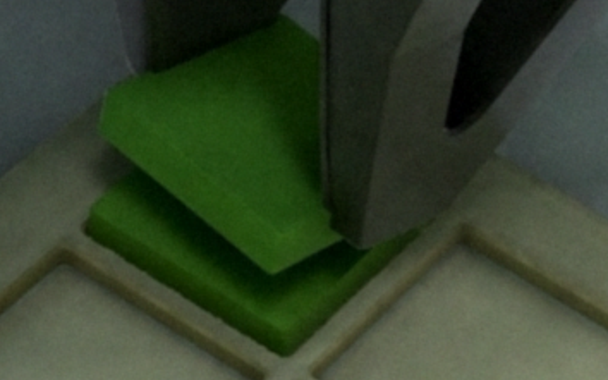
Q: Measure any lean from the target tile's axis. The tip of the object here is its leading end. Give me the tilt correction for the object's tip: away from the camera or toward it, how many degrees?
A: Away from the camera, 8°
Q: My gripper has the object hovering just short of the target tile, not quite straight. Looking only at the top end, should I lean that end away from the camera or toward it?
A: Toward the camera.
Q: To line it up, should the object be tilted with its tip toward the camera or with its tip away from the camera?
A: Tilt it 8° with its tip away from the camera.
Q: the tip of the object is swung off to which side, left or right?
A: left
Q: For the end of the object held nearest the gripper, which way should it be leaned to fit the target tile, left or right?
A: left
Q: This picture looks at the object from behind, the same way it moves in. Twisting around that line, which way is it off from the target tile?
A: Clockwise.
